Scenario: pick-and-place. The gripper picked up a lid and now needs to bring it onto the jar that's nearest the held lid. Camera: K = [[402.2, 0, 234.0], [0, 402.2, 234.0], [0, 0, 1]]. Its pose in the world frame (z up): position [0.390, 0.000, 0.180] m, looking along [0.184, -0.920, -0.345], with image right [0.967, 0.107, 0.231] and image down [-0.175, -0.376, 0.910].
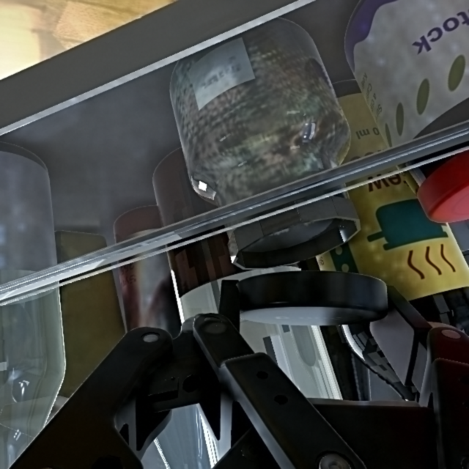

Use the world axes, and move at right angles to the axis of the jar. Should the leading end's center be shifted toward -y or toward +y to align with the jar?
+y
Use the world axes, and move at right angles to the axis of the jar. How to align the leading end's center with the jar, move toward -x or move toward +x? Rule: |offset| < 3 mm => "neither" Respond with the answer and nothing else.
neither
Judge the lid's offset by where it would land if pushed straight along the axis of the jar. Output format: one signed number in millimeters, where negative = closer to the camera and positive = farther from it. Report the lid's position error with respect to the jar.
8
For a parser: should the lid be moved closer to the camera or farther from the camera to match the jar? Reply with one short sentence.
It should be moved closer to the camera.
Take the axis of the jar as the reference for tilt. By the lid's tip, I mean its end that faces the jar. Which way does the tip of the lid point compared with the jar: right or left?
Right
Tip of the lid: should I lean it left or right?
Left.
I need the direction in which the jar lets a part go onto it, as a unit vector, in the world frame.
[0.00, 0.00, -1.00]
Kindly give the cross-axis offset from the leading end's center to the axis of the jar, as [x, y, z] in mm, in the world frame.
[-2.3, 7.6, 0.0]
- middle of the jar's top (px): [296, 246]
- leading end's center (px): [308, 287]
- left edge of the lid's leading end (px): [236, 288]
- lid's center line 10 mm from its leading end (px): [308, 312]
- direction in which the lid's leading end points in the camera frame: [0.03, -0.95, 0.32]
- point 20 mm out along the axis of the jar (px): [311, 295]
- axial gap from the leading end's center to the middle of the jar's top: 15 mm
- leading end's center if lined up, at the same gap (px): [308, 283]
